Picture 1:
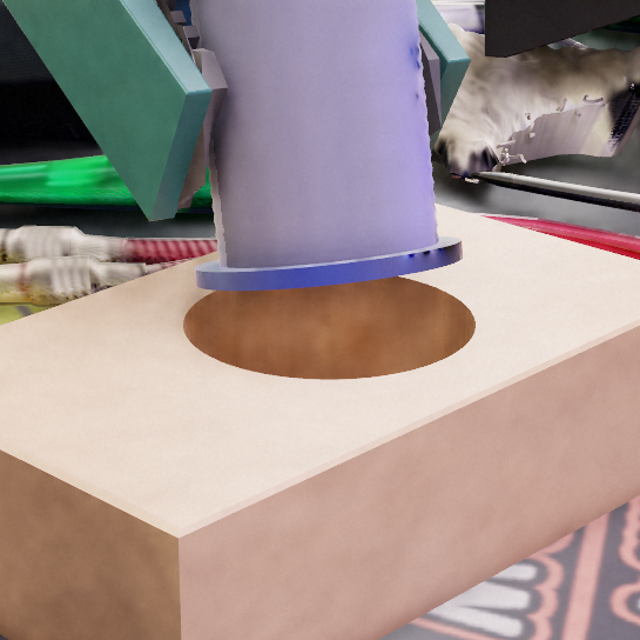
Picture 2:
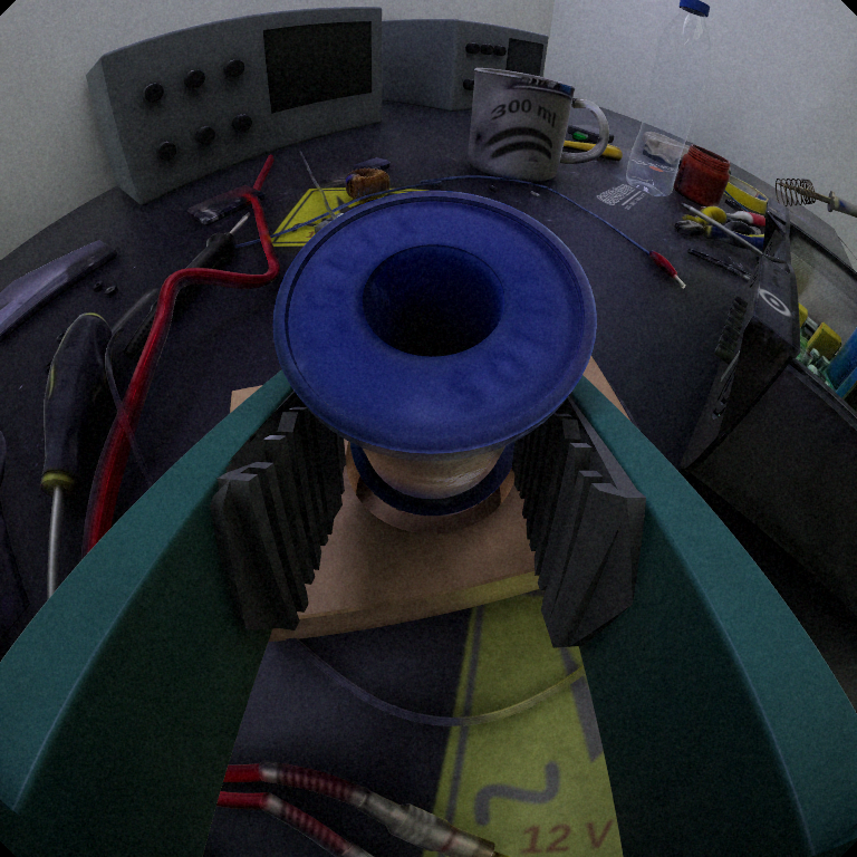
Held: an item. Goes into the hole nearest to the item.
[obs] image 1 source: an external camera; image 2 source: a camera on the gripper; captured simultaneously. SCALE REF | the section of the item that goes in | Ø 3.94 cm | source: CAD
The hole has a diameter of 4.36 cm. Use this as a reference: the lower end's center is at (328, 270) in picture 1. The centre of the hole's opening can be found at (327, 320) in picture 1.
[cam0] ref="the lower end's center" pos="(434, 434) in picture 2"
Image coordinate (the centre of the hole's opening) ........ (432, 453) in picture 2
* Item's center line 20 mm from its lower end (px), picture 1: (315, 133)
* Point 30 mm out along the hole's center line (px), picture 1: (329, 124)
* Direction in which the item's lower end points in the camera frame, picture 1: [0.11, 0.98, 0.19]
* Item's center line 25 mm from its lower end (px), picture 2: (433, 388)
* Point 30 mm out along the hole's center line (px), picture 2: (438, 370)
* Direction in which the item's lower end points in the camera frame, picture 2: [0.02, 0.34, 0.94]
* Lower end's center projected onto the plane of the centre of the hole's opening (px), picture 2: (432, 452)
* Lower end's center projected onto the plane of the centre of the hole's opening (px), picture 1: (327, 321)
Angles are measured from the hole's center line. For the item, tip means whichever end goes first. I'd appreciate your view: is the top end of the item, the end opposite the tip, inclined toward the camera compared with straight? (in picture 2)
Yes
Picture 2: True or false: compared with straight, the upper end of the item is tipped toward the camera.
True
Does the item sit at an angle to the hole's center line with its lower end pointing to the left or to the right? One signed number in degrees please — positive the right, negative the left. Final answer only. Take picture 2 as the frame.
2
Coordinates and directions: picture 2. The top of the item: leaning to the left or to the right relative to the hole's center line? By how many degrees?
2 degrees left
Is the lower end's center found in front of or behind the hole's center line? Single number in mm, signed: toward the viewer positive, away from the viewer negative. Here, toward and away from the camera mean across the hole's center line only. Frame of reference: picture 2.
-0.1
